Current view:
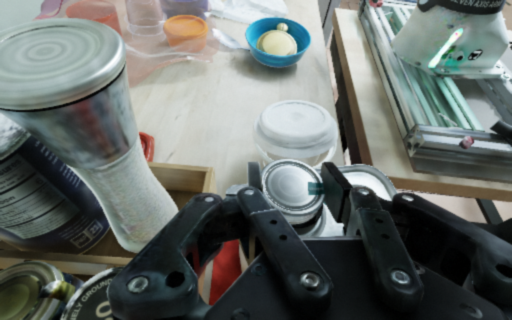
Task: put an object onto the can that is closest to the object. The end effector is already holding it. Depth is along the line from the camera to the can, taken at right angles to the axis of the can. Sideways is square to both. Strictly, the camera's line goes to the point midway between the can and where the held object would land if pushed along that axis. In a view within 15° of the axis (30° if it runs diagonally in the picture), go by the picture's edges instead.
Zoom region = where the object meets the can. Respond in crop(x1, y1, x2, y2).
crop(210, 150, 330, 270)
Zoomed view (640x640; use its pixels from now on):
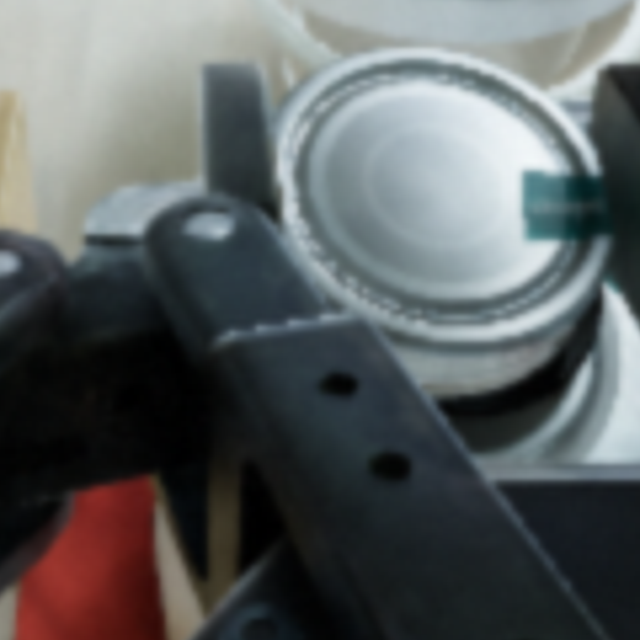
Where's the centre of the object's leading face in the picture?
(415, 242)
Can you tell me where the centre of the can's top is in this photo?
(452, 272)
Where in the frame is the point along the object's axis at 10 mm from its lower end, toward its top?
(432, 197)
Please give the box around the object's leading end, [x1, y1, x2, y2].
[244, 105, 586, 402]
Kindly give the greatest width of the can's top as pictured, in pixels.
312
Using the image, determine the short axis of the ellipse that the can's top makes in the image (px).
262
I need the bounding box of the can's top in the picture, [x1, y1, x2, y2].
[299, 144, 604, 418]
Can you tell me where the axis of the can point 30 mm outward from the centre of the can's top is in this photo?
(508, 139)
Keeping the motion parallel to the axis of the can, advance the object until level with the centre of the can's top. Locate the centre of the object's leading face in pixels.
(411, 254)
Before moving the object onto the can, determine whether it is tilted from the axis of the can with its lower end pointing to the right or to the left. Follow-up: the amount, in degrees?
0°
